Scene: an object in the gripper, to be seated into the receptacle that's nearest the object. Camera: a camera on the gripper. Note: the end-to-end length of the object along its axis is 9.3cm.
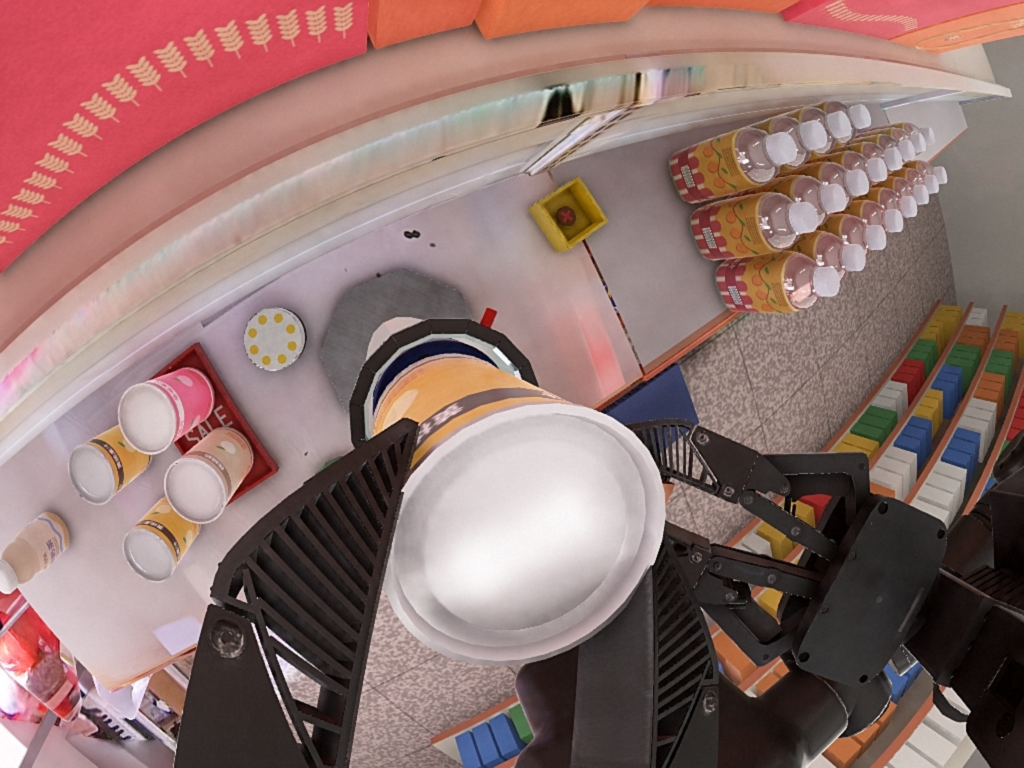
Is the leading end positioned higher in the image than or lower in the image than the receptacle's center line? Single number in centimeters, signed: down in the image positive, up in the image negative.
0.5
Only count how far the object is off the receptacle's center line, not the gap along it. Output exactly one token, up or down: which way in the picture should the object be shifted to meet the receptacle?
up
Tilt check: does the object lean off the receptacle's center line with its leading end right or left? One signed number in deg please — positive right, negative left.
-0.7
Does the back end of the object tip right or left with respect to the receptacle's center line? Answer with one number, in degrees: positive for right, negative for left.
0.7
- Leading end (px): (451, 432)
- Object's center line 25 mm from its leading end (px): (464, 452)
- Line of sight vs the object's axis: 18.7 degrees
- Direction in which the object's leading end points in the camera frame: [-0.31, -0.16, 0.94]
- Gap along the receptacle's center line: 0.4 cm
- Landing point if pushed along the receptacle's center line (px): (449, 430)
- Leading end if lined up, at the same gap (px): (451, 420)
